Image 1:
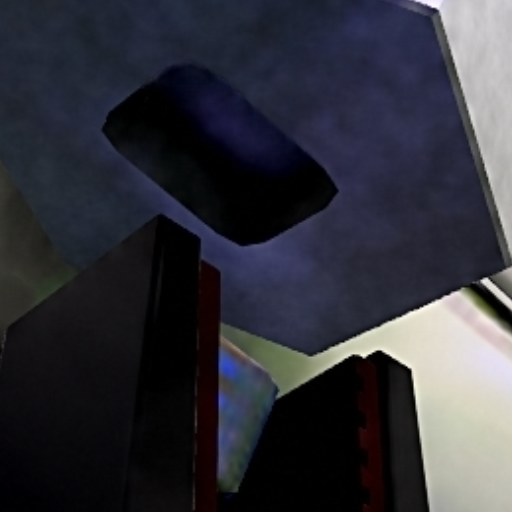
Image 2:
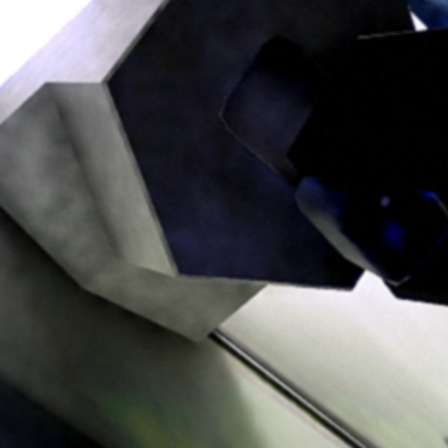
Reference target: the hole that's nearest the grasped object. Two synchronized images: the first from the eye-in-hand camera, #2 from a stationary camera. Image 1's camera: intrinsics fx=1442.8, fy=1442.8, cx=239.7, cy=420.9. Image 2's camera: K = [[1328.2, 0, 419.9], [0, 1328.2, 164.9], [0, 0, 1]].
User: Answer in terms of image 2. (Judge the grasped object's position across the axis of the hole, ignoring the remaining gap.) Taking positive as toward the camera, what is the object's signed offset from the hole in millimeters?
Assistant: -3.4 mm

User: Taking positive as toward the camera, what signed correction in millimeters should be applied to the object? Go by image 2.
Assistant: +3.4 mm

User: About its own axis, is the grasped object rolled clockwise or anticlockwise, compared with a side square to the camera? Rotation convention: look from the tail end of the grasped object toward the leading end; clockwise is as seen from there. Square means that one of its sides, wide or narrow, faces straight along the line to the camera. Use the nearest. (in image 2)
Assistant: Clockwise

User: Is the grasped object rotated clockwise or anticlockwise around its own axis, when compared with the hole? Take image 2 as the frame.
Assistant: Clockwise

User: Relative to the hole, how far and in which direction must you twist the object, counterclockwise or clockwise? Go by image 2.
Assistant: Twist it 5° counterclockwise.

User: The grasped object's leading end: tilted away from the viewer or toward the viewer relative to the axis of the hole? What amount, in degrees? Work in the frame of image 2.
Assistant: Away, 1°

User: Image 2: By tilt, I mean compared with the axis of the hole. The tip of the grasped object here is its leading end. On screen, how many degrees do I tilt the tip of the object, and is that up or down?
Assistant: 9°, down
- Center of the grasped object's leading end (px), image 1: (191, 345)
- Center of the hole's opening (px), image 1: (218, 160)
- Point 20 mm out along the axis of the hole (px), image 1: (144, 313)
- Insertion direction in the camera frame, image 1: [0.33, -0.79, 0.52]
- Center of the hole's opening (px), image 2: (292, 113)
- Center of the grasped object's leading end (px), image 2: (349, 197)
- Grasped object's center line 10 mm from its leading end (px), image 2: (383, 214)
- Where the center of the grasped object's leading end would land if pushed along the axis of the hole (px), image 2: (304, 191)
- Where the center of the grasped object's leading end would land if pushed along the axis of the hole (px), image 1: (237, 244)

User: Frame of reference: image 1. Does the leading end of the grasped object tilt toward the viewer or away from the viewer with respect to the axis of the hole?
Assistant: Toward
